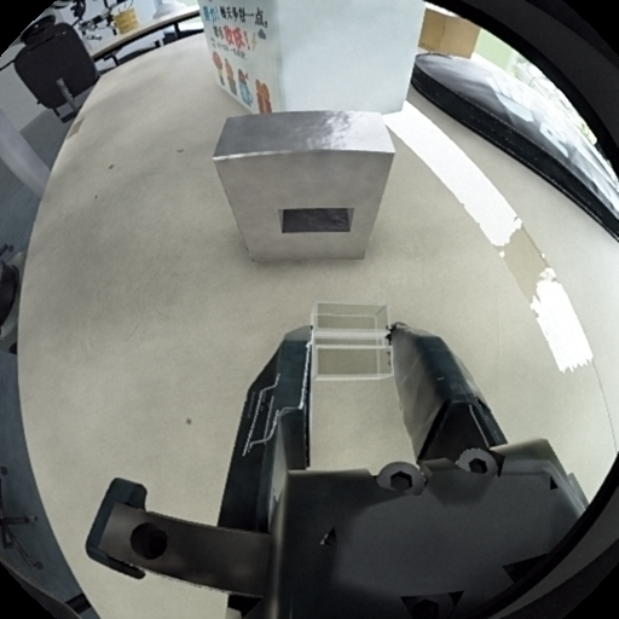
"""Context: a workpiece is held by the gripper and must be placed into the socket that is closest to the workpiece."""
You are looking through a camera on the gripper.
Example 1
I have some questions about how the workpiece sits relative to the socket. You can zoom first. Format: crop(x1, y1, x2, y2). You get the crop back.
crop(210, 170, 460, 420)
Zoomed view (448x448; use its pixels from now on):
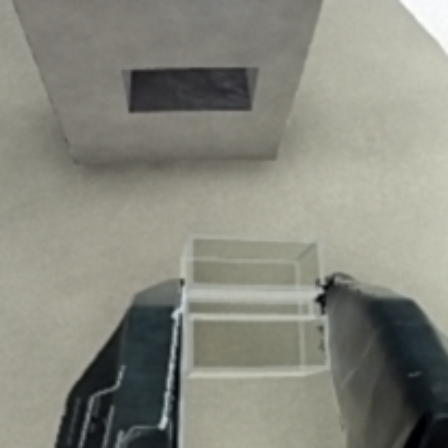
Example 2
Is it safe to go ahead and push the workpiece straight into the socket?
Not yet. Turn the workpiece 6° counterclockwise, as seen from its back end. Move the workpiece 11.1 mm left and 11.8 mm closer to the camera. Then guide it straight in.
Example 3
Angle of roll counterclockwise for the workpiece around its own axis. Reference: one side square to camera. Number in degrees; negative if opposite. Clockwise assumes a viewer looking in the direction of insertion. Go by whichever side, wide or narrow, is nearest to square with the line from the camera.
-14
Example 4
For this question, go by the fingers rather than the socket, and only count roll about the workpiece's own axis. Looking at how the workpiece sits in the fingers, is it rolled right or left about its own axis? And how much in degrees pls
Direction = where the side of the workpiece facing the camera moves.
6° right
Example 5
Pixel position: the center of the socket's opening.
[190, 90]
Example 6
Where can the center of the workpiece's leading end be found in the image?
[248, 248]
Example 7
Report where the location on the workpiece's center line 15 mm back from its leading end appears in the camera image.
[250, 314]
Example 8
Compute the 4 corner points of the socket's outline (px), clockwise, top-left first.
[121, 69], [259, 67], [251, 111], [128, 113]
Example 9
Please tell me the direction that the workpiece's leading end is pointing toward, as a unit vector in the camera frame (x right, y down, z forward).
[0.00, -0.95, 0.32]
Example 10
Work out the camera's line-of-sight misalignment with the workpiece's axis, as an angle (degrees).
71
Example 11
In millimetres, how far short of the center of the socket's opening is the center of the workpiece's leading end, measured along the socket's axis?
35.2 mm
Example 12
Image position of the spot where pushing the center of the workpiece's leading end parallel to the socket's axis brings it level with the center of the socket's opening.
[237, 116]
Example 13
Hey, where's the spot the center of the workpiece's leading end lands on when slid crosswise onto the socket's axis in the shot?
[194, 230]
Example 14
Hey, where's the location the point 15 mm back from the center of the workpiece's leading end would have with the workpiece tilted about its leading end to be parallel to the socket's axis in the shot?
[252, 314]
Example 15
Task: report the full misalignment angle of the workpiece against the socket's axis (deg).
2
